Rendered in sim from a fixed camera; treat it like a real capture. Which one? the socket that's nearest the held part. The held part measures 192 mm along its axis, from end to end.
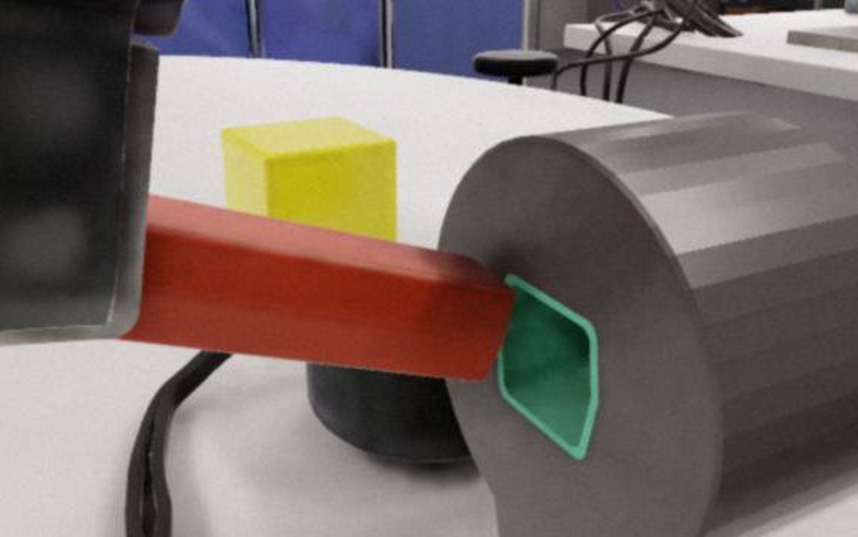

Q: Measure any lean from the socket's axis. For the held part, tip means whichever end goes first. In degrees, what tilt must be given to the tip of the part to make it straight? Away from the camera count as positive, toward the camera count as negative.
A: -7°

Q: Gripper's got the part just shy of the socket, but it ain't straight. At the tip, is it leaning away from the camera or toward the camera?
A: Away

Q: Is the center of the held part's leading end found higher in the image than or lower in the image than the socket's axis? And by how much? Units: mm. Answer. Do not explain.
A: higher, 10 mm

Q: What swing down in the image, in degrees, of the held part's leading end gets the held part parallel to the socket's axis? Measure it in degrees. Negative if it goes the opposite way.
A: -18

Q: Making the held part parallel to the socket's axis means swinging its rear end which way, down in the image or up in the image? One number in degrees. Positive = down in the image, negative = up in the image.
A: 18

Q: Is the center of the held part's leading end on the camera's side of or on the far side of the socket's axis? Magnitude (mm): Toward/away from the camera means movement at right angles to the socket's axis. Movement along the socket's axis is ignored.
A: far side, 9 mm

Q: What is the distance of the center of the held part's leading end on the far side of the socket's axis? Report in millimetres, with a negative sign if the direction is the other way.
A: 9
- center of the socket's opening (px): (543, 363)
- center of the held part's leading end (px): (476, 317)
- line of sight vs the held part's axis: 57°
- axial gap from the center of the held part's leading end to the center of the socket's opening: 5 mm
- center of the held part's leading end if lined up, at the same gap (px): (518, 370)
